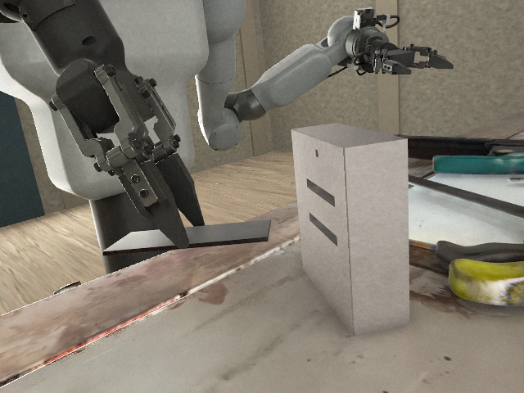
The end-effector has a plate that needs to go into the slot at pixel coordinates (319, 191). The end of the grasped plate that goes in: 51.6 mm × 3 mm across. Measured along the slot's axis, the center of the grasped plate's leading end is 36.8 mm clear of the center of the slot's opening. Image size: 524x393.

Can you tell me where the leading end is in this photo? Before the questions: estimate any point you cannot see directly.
[269, 229]
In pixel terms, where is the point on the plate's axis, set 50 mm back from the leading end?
[199, 235]
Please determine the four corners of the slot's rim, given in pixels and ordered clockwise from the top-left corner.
[306, 178], [334, 196], [335, 207], [307, 187]
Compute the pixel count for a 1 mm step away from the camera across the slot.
0.5
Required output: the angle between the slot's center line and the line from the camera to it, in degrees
72.0°
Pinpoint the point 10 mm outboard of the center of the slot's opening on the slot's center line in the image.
[305, 193]
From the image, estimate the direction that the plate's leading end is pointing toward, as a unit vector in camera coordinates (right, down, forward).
[0.99, -0.10, -0.08]
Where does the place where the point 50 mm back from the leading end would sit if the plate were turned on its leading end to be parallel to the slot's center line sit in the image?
[198, 242]
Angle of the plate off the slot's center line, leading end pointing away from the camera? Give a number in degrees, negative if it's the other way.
-14.6
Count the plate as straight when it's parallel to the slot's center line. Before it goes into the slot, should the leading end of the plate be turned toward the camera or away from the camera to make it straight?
away
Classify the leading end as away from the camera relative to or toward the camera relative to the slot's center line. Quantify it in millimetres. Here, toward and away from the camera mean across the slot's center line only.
Away, 11.8 mm
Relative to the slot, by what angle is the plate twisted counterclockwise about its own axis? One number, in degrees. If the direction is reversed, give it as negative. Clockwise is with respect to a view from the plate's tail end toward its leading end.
+6.8
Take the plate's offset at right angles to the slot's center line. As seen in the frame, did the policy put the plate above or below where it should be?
Below
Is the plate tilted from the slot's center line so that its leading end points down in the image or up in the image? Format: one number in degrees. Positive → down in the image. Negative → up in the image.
+4.5
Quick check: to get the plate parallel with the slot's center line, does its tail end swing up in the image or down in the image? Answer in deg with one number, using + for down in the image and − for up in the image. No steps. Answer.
+4.5
